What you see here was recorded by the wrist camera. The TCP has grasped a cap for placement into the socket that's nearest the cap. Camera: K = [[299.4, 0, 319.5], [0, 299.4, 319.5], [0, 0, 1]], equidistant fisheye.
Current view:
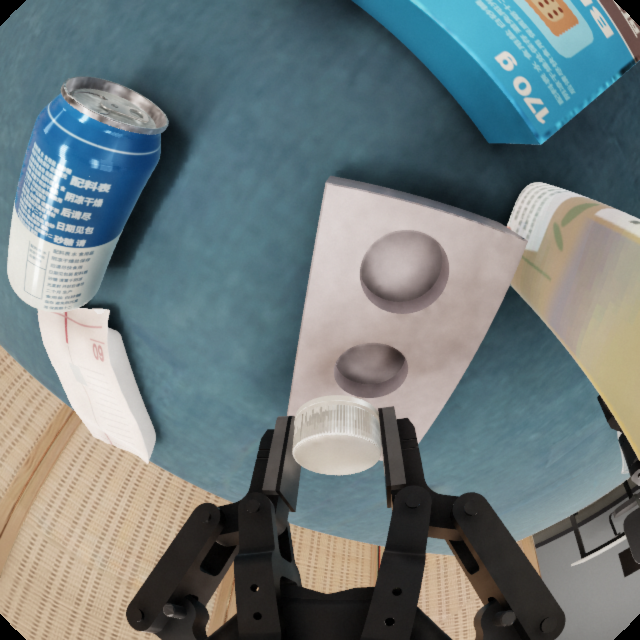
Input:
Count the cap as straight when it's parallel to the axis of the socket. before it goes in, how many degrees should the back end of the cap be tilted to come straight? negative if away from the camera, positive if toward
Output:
+3°

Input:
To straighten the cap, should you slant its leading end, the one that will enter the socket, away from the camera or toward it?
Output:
away

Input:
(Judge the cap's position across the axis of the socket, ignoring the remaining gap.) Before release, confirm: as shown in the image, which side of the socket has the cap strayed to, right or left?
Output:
Left

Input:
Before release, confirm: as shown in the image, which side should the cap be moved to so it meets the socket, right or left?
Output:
Right

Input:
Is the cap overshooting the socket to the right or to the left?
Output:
left
